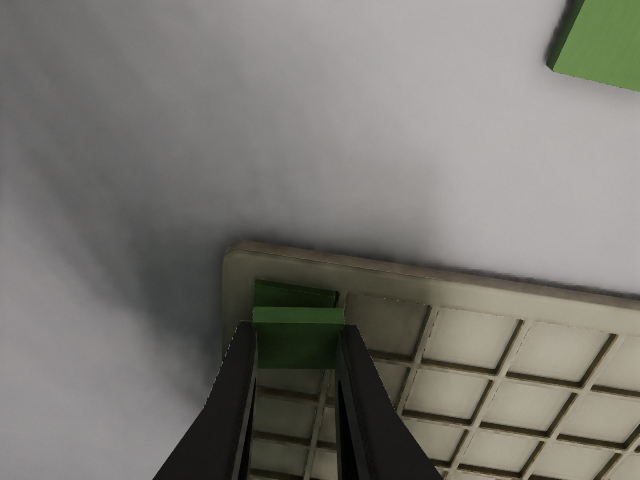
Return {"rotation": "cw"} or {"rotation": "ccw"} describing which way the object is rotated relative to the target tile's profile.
{"rotation": "ccw"}
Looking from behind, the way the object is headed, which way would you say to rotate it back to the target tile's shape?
Clockwise.
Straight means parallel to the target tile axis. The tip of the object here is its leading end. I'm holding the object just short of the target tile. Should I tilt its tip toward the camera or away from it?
Away from the camera.
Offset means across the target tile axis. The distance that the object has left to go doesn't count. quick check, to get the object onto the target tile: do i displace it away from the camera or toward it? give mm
away from the camera, 5.5 mm
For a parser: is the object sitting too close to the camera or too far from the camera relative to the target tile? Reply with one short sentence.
It is too close to the camera.
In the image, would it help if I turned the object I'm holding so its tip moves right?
Yes
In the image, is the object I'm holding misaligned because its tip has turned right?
No
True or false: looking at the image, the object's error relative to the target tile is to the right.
True
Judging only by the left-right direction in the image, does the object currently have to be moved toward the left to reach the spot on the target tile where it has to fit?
Yes
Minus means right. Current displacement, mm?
-2.7 mm
